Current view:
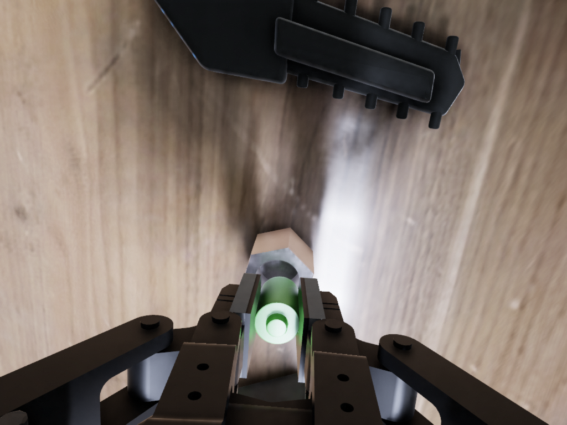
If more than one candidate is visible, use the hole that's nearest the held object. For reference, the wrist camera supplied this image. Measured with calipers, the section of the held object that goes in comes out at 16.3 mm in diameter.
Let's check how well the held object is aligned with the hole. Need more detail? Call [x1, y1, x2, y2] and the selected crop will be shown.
[220, 230, 340, 350]
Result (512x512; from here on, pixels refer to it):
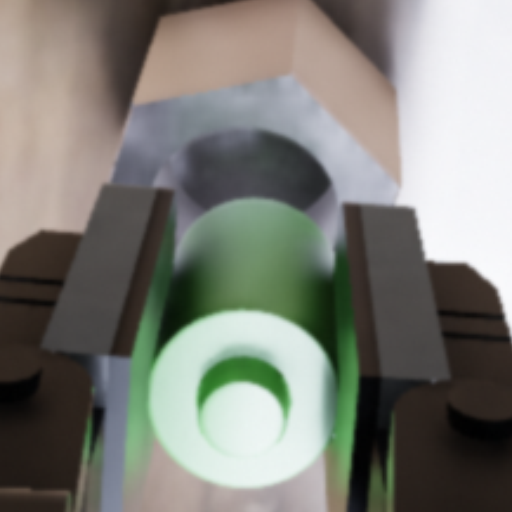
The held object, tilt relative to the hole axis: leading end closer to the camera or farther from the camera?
Farther
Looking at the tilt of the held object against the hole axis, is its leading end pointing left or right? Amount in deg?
Left, 0.7°
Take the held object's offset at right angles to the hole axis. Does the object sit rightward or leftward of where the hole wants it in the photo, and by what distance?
Rightward, 2 mm
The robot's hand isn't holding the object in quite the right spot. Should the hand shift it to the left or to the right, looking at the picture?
It should shift it to the left.
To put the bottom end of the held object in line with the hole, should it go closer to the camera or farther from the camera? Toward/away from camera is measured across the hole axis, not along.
Closer
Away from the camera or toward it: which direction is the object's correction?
Toward the camera.
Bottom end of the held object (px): [255, 275]
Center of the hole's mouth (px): [243, 215]
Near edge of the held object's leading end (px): [265, 197]
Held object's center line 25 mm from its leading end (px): [243, 403]
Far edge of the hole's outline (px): [232, 301]
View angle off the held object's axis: 24.5°
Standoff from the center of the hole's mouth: 4 mm
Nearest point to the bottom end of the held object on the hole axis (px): [241, 233]
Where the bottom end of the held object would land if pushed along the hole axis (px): [257, 256]
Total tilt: 4.2°
